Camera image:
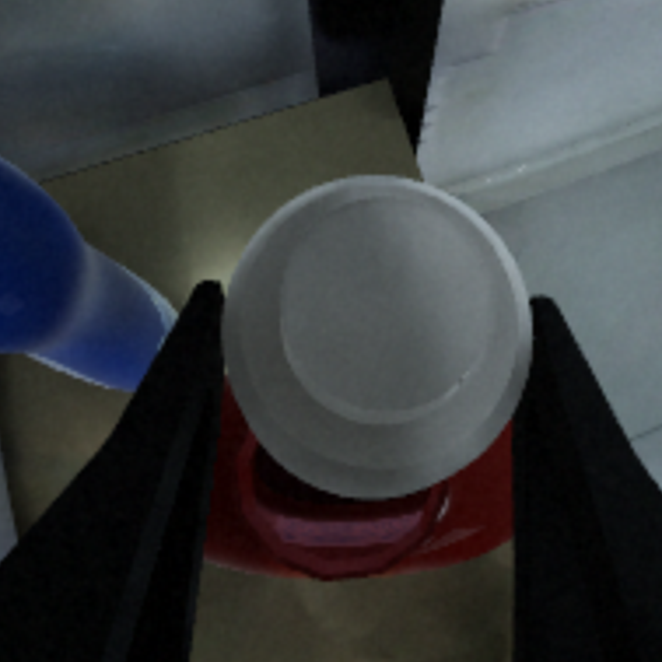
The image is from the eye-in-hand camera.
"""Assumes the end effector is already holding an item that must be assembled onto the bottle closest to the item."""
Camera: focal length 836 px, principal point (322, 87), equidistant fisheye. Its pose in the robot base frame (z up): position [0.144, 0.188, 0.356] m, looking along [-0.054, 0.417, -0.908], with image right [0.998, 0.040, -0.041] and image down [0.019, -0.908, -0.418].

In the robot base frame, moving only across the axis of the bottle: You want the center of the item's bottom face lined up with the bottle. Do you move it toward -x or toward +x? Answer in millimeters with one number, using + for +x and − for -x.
-4.8

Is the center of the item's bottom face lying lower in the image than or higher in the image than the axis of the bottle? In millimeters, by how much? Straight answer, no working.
higher, 20.5 mm

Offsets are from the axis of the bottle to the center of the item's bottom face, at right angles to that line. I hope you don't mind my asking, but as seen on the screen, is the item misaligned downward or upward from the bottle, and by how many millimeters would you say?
Upward, 20.5 mm

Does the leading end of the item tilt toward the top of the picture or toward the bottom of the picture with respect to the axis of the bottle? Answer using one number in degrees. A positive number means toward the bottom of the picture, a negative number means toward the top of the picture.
4

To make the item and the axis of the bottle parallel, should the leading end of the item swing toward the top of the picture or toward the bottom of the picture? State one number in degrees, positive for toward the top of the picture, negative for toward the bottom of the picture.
4

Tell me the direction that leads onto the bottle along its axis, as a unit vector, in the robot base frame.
[0.00, 0.00, -1.00]

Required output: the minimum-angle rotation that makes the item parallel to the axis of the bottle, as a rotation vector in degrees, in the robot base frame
[4, -2, 0]

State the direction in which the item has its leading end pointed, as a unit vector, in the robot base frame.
[-0.03, -0.08, -1.00]

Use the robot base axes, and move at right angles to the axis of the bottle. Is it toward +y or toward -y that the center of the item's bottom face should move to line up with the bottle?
-y

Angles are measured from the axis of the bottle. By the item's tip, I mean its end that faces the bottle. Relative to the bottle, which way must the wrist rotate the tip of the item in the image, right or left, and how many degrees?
Right, 2 degrees

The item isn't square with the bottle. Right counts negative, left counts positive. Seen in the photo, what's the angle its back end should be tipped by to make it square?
2°

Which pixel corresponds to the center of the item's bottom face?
(371, 352)

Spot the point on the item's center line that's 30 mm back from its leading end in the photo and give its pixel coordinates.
(383, 307)

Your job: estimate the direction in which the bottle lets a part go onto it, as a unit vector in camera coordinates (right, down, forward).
[0.04, 0.42, 0.91]

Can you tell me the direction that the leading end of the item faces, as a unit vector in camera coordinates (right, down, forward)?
[0.01, 0.49, 0.87]

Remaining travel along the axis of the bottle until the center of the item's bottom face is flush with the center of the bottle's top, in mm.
Can't tell exactly when looking along the axis: roughly 18 to 35 mm. A side view would help.

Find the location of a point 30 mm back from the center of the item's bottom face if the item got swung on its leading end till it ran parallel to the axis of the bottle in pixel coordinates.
(375, 324)

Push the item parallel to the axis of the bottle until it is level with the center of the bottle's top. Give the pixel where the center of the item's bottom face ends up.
(369, 366)

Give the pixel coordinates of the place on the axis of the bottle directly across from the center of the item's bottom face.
(336, 479)
